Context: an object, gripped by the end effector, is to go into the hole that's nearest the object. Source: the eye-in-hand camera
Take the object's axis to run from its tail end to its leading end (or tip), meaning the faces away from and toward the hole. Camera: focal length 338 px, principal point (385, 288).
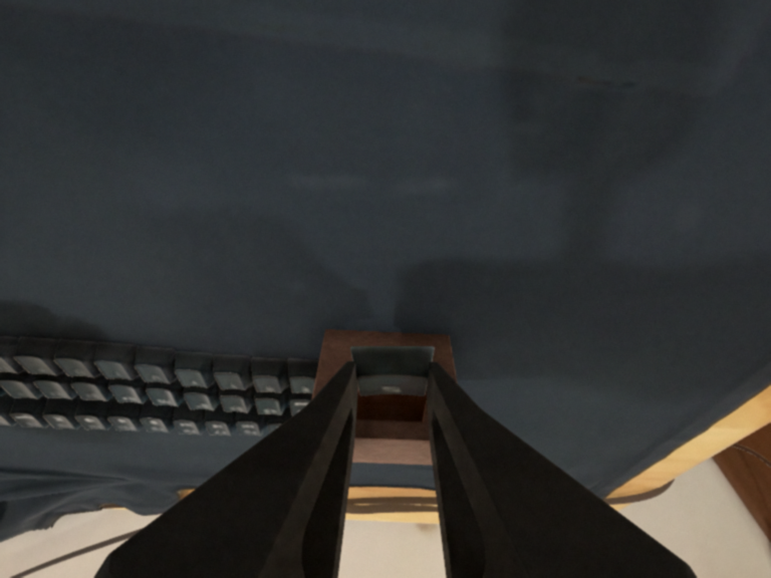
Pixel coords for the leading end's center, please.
(392, 384)
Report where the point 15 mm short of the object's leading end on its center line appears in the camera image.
(392, 361)
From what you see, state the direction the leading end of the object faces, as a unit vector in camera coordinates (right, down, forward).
[0.01, 0.70, 0.72]
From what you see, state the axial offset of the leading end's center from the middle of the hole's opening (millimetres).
13.0 mm
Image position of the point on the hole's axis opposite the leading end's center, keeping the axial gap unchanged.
(392, 385)
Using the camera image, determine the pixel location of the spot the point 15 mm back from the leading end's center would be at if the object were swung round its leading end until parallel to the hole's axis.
(395, 358)
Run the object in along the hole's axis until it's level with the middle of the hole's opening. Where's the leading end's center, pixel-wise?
(390, 404)
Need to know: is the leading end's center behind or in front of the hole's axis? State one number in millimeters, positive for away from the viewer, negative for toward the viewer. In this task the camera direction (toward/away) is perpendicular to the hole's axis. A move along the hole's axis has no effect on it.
0.5
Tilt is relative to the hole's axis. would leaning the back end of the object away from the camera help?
yes
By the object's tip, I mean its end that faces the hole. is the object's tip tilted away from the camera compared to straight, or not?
yes
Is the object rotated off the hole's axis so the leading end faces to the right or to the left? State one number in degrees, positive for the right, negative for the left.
3
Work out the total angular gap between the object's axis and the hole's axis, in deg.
6°
